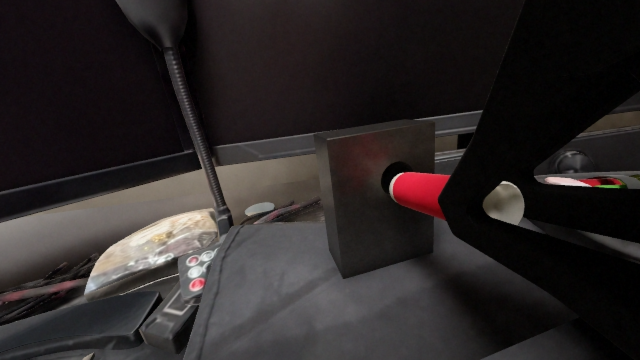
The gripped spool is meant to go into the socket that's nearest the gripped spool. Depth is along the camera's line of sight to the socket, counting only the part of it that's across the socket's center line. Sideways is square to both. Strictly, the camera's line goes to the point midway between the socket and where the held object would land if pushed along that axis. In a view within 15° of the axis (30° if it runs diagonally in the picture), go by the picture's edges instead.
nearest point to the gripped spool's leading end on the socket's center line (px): [407, 184]
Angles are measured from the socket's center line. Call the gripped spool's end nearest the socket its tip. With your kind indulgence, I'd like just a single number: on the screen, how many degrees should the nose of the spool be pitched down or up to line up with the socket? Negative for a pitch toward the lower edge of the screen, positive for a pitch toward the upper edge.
+9°
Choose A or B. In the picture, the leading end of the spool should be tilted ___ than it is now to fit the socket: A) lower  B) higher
B
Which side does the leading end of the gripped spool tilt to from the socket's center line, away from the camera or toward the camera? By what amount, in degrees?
7 deg away
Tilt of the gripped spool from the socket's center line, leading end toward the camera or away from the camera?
away
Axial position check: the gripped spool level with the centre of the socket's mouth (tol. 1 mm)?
no
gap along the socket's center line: 10 mm
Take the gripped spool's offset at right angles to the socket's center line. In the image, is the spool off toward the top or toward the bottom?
Bottom
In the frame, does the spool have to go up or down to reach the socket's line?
It has to go up in the frame.
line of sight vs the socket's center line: 35 deg
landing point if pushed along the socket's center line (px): [393, 183]
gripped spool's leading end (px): [403, 188]
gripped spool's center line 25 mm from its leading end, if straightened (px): [435, 205]
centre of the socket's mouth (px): [397, 179]
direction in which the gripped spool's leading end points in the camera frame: [-0.19, -0.08, 0.98]
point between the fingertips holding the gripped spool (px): [467, 203]
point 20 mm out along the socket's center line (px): [419, 189]
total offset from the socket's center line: 3 mm
